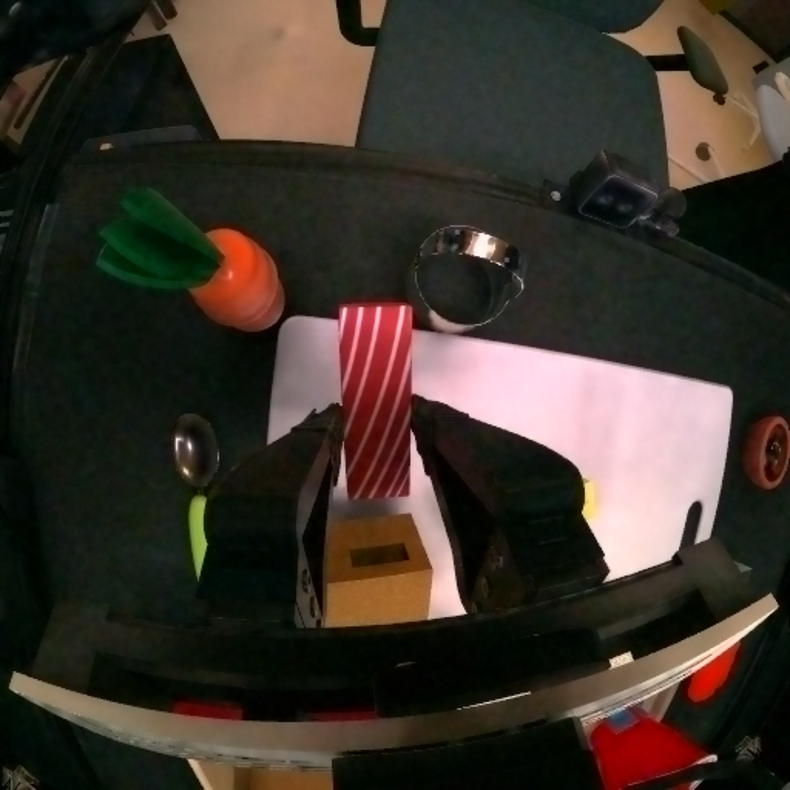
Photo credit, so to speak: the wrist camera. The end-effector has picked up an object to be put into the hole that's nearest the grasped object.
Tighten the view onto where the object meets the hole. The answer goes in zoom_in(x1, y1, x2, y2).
zoom_in(140, 150, 570, 580)
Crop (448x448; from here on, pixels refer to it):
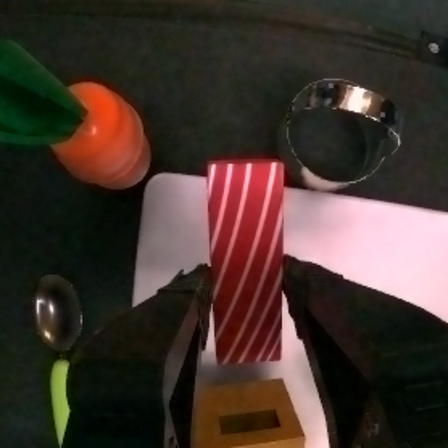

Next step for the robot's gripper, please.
Tilt the object's tail end 2° towards the camera, pivoting on its leading end. Twist it 3° counterclockwise, as seen from its tail end. Then push it straight in.
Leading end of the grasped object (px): (247, 356)
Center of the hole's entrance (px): (249, 421)
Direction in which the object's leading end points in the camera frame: [0.00, 0.94, 0.35]
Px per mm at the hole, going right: 2.2
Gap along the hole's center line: 37.3 mm
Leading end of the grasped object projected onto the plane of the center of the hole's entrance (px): (249, 421)
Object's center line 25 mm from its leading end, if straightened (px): (246, 301)
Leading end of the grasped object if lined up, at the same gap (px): (247, 356)
